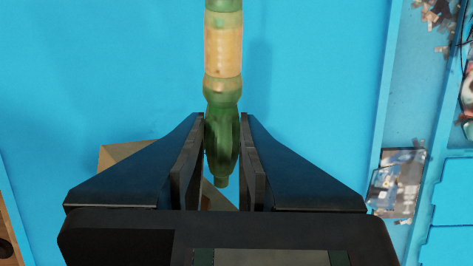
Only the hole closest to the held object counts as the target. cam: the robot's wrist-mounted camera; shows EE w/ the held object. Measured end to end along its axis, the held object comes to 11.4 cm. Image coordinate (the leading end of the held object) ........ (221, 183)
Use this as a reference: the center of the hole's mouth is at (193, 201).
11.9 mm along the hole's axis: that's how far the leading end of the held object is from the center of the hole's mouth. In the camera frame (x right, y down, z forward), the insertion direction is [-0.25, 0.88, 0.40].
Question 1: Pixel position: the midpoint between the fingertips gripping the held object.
(222, 124)
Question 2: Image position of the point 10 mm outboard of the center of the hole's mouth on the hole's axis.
(197, 183)
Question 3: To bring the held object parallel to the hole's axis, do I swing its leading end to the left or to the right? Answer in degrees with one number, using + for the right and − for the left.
-12
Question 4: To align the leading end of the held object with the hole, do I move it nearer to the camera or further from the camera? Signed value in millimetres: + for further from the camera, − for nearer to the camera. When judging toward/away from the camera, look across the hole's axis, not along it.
-1.4
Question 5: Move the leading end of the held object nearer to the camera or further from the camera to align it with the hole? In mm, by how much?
1.4 mm nearer
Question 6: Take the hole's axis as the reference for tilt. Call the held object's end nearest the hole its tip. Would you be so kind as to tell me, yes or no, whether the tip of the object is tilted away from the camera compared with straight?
Yes
